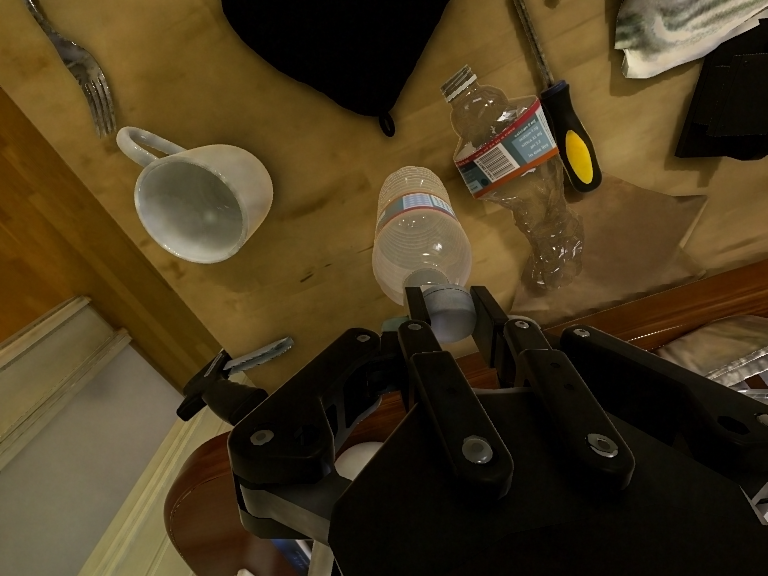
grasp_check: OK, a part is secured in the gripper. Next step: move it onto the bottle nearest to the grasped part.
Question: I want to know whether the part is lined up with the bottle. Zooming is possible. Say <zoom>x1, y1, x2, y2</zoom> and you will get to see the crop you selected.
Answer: <zoom>370, 200, 510, 340</zoom>
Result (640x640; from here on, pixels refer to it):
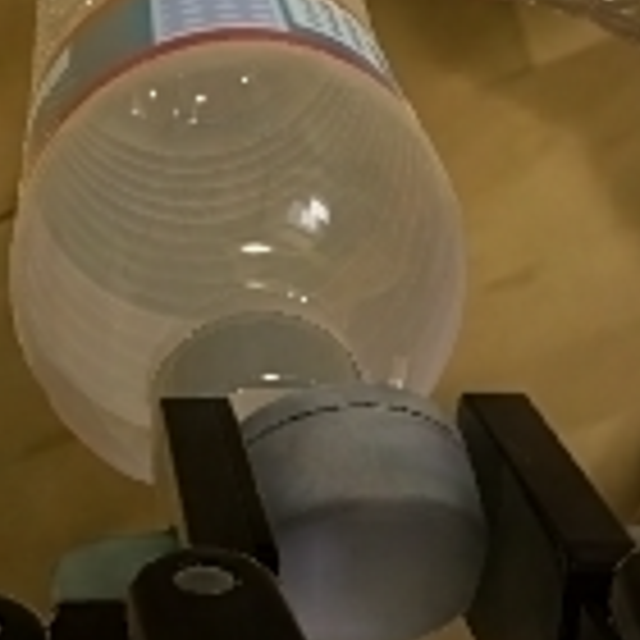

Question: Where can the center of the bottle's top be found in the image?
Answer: [267, 475]

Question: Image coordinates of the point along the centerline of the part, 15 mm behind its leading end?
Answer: [360, 582]

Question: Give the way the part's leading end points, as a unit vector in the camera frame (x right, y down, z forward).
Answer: [-0.05, -0.70, 0.71]

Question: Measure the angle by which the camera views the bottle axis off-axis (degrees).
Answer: 33°

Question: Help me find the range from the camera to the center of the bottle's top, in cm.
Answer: 18.8 cm

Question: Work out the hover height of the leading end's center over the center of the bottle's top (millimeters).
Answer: 13.1 mm

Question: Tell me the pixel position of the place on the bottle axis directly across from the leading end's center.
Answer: [277, 541]

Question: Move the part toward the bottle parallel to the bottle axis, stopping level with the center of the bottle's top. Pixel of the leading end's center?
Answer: [320, 406]

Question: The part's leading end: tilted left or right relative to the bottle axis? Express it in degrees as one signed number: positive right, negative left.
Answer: -1

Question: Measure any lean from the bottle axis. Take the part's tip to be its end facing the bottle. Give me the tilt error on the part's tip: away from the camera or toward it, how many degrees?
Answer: Toward the camera, 15°

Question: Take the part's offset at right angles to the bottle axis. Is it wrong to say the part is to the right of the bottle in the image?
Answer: No

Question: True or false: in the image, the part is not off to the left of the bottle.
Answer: True

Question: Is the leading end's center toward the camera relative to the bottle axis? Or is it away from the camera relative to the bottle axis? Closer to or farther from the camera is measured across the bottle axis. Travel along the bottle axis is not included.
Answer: toward

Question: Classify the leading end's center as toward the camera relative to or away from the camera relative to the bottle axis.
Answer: toward
